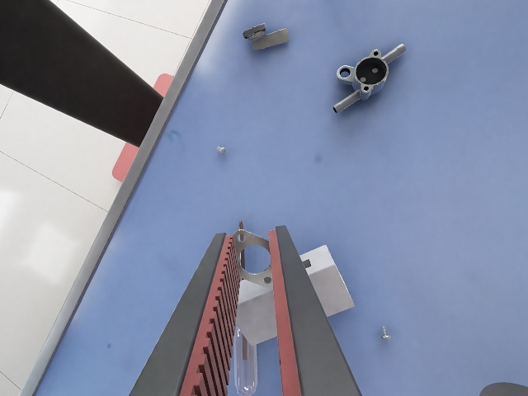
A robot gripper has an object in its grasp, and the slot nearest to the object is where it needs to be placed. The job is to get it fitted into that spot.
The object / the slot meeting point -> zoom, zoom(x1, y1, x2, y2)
zoom(180, 200, 330, 350)
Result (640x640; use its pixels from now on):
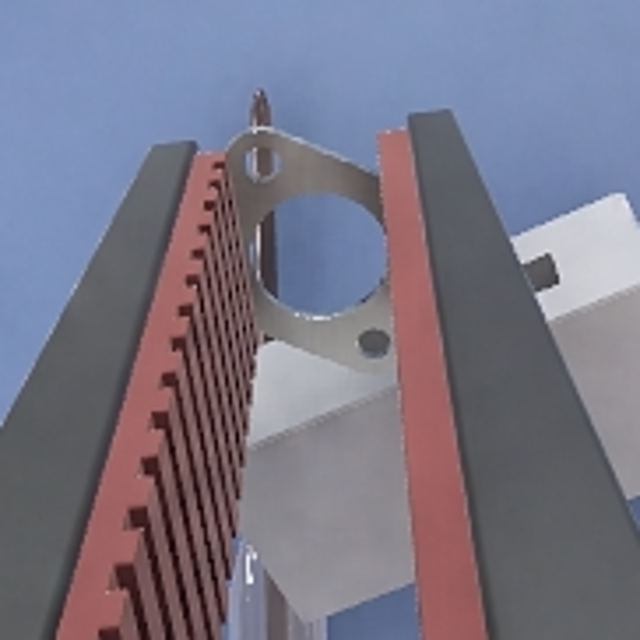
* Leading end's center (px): (390, 368)
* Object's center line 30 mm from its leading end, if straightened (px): (252, 136)

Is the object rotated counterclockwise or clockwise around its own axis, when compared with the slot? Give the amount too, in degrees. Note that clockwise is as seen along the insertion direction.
Counterclockwise, 2°
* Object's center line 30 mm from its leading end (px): (244, 133)
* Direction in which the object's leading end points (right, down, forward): [0.48, 0.84, 0.25]

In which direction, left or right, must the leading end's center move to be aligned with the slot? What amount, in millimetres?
Right, 8.4 mm

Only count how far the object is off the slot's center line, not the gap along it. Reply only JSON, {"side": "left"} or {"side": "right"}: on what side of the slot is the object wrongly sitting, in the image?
{"side": "left"}
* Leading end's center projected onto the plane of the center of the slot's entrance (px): (402, 388)
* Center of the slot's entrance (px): (449, 312)

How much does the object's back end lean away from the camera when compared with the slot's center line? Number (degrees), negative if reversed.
3

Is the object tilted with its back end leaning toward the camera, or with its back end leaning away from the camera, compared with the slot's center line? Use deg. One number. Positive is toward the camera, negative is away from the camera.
-3

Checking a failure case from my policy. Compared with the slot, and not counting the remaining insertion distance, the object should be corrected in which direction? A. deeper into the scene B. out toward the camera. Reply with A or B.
A

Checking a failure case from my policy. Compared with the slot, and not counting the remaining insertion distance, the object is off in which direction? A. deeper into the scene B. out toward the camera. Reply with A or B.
B
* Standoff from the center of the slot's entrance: 2.9 mm
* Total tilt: 4°
